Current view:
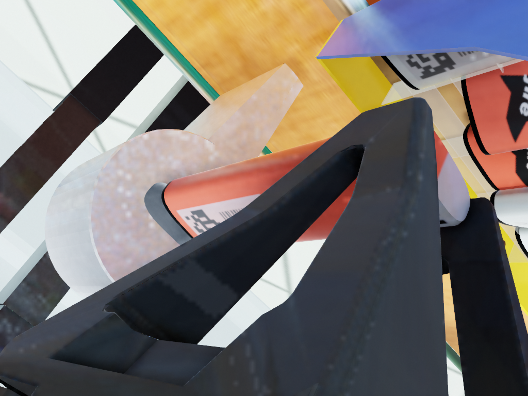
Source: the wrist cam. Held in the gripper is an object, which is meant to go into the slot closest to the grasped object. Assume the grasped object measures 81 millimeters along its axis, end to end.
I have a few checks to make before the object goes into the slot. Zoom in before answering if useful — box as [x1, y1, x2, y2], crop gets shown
[120, 140, 280, 300]
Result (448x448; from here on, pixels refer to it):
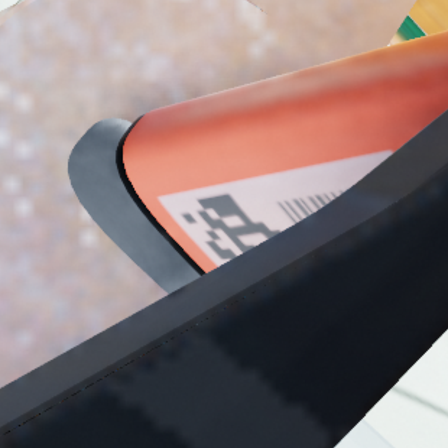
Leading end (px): (203, 213)
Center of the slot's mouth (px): (167, 219)
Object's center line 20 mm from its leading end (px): (327, 190)
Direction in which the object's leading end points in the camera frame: [-0.67, 0.13, 0.73]
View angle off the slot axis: 27°
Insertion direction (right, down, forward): [-0.57, 0.11, 0.81]
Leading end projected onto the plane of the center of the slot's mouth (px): (172, 219)
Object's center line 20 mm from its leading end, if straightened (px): (304, 194)
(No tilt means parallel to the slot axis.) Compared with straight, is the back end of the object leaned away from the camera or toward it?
Away from the camera
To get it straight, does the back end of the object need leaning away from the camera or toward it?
Toward the camera
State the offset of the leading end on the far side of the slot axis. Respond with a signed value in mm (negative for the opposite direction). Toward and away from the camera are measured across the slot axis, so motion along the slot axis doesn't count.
0.6
